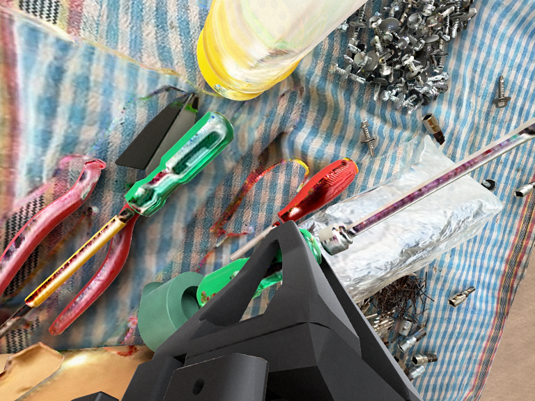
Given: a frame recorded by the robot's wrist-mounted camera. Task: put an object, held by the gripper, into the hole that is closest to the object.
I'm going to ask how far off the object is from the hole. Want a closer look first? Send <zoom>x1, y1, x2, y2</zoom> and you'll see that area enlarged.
<zoom>120, 230, 280, 390</zoom>
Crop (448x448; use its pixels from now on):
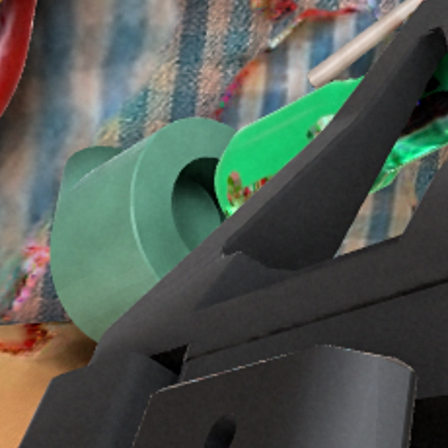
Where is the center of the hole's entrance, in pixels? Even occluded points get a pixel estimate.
(215, 209)
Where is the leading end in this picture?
(245, 191)
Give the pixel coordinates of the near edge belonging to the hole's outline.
(176, 229)
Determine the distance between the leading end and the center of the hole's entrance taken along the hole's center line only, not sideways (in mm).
16.1
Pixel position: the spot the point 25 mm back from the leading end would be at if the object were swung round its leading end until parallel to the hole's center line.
(327, 149)
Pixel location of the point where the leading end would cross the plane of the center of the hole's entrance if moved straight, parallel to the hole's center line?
(197, 216)
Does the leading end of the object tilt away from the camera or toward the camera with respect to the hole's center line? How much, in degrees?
1.0° away
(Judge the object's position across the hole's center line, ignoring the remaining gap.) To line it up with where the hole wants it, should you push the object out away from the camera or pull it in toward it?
Push out
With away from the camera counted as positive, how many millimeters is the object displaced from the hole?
-5.7 mm
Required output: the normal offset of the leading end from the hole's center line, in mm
5.7
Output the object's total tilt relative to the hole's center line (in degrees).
1.0
